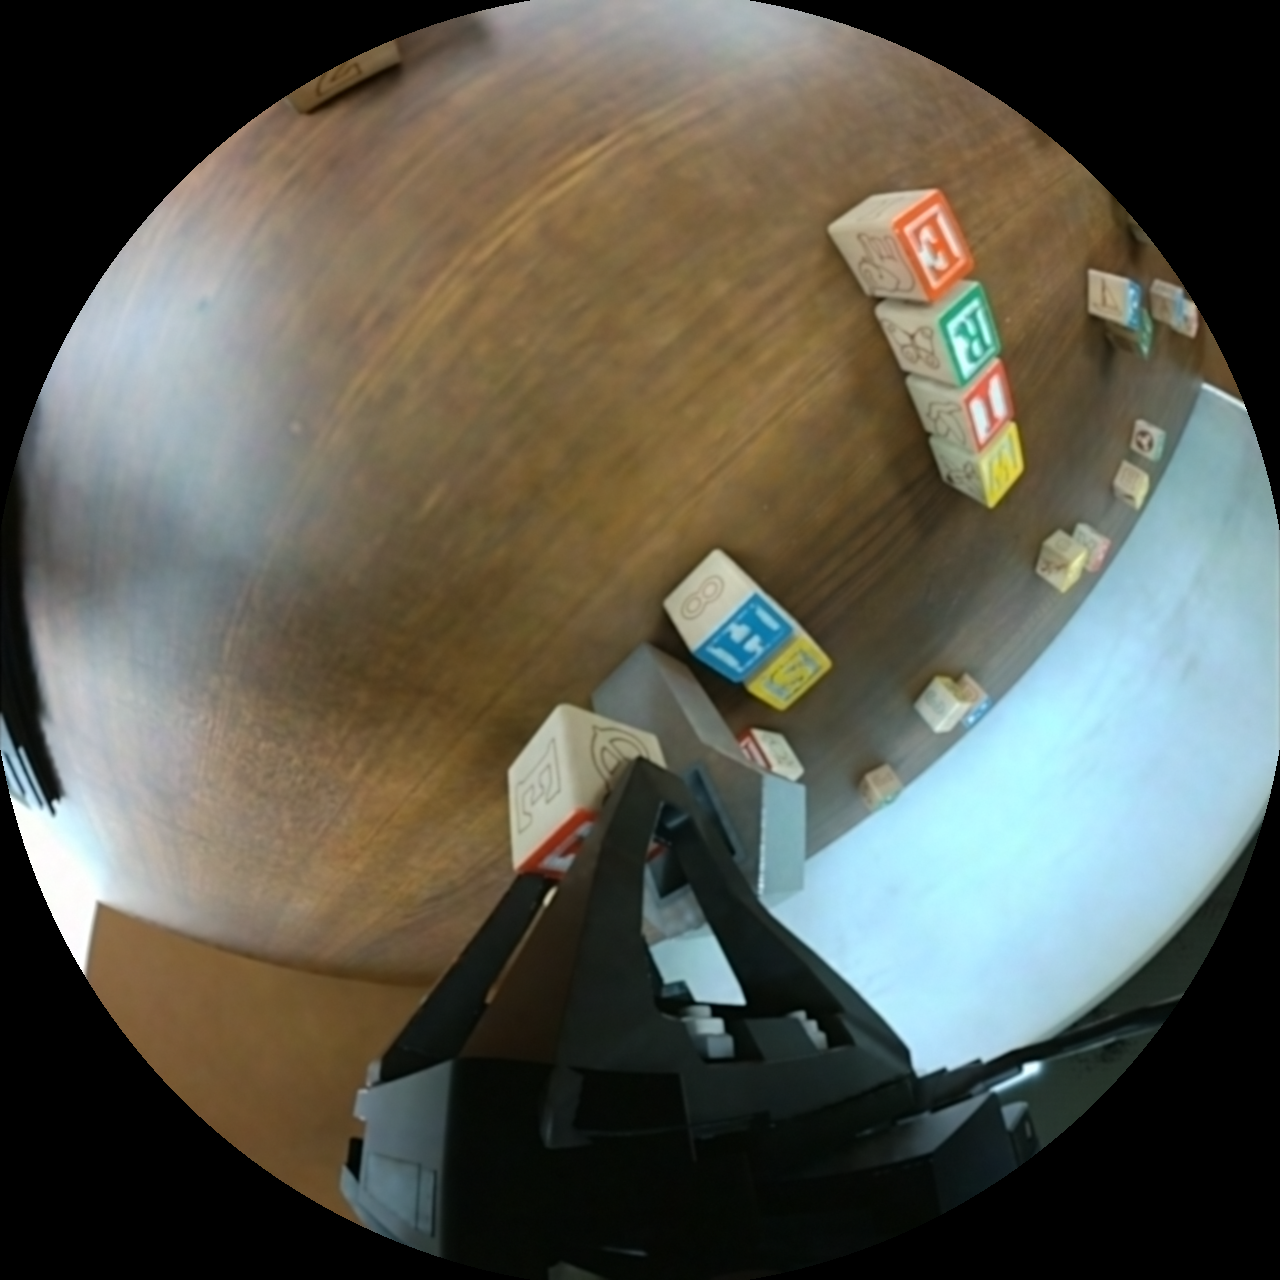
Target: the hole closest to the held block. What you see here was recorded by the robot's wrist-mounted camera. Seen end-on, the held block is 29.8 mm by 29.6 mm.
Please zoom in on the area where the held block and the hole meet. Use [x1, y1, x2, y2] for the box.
[440, 570, 860, 990]
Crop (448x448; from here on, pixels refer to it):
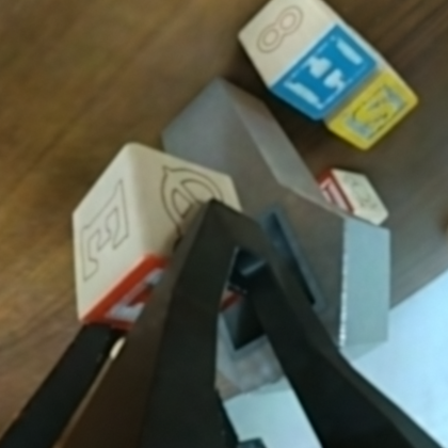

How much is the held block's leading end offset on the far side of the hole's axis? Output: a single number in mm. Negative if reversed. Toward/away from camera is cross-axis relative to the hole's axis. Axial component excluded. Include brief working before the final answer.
Leading end at (211, 257), hole at (255, 282)
Gap along the axis ≈ 24.2 mm
Pushed straight in, it lands at (271, 268)
Its miss has a component of 14.0 px toward the camera
Scale that way ≈ 2.75 px/mm
Offset = 14.0 / 2.75 = 5.1 mm
Answer: -5.1

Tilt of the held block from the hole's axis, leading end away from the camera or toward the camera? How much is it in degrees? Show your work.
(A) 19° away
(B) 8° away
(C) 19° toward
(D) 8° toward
Leading end at (211, 257)
20 mm back along its center line: (140, 241)
If it were straight, that would be at (147, 244)
The difference has a component of 7.3 px away from the camera
At about 2.72 px/mm, that's 7.3 / 2.72 = 2.7 mm
Its back end leans asin(2.7 / 20) = 8° that way, so its leading end points toward the camera
Answer: D
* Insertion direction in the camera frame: [0.69, 0.40, 0.60]
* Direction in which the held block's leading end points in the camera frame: [0.78, 0.38, 0.50]
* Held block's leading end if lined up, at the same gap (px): (193, 273)
